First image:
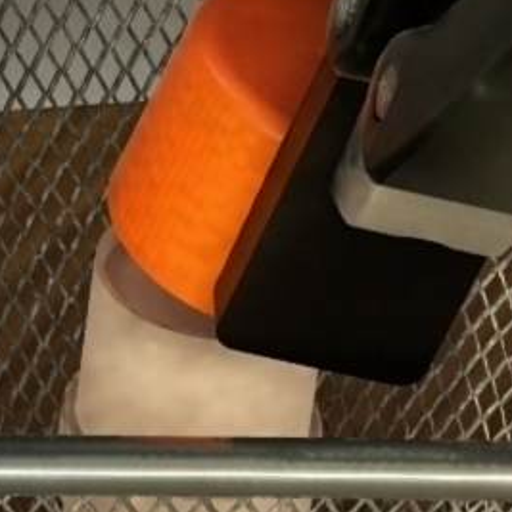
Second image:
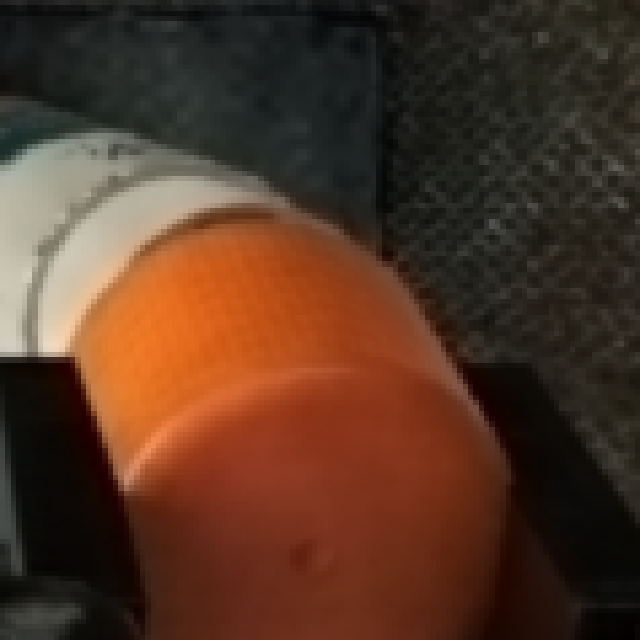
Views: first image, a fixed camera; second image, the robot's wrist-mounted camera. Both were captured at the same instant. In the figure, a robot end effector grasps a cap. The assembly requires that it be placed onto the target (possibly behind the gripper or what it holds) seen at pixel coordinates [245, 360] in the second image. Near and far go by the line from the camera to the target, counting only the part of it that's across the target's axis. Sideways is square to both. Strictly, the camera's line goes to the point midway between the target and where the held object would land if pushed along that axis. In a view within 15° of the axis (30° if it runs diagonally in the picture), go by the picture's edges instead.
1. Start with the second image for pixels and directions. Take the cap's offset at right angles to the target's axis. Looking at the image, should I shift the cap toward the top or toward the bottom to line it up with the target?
Shift it toward the top of the image.

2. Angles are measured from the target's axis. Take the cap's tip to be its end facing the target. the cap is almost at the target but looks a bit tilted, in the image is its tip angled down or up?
its tip is angled up.
